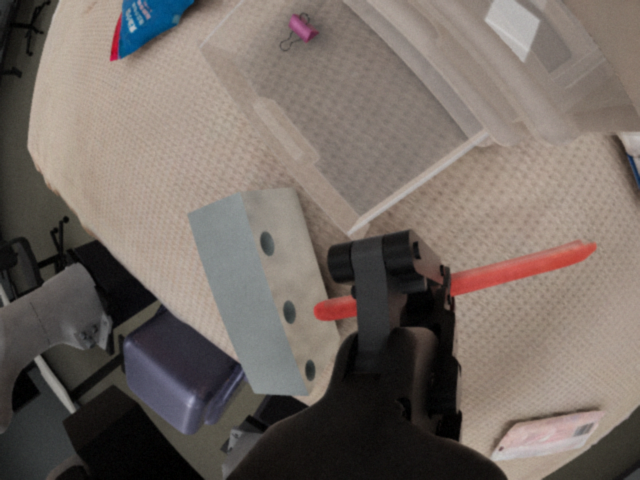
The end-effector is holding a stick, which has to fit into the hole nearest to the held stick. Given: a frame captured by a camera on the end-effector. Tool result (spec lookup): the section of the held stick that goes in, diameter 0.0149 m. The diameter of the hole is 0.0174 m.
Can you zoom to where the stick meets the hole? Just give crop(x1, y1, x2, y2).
crop(260, 260, 360, 360)
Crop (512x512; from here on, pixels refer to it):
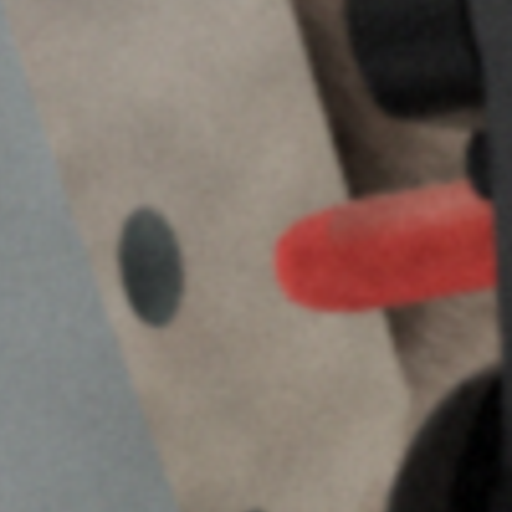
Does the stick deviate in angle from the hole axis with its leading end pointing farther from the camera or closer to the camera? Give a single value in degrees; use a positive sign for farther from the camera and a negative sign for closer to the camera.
-1.2
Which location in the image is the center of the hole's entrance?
[152, 267]
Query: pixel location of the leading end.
[288, 267]
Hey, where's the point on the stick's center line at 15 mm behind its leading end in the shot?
[391, 251]
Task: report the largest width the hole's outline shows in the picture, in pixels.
124
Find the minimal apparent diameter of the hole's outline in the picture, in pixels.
62
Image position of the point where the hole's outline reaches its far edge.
[182, 263]
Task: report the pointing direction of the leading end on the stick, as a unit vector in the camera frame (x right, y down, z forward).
[-0.91, 0.23, 0.35]
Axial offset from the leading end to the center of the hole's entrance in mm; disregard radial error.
20 mm
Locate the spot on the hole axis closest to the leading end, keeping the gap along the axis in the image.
[281, 250]
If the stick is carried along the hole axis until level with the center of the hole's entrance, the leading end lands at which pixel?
[160, 283]
